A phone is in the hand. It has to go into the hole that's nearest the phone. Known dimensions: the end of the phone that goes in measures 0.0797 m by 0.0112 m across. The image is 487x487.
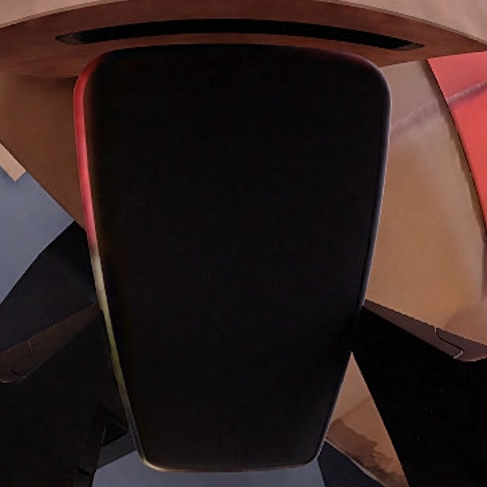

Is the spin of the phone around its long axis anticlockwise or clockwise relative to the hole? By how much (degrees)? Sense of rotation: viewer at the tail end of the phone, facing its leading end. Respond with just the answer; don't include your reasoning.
anticlockwise, 1°

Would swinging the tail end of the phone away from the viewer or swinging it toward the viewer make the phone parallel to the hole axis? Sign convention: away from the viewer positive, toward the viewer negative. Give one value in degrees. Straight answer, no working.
-1

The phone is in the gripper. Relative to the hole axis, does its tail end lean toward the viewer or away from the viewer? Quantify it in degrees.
away, 1°

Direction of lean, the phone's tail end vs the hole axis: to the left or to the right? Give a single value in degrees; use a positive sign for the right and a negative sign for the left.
0

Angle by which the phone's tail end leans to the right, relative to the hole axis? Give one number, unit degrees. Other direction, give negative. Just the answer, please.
0

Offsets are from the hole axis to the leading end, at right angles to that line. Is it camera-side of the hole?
No.

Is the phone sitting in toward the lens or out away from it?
out
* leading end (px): (234, 45)
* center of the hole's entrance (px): (246, 26)
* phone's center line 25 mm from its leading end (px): (235, 143)
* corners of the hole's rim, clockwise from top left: (66, 34), (415, 43), (391, 49), (85, 43)
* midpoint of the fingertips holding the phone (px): (227, 316)
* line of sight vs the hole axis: 75°
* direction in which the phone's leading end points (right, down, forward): [-0.01, -0.91, -0.42]
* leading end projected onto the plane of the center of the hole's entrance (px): (234, 30)
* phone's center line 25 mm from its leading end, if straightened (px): (235, 143)
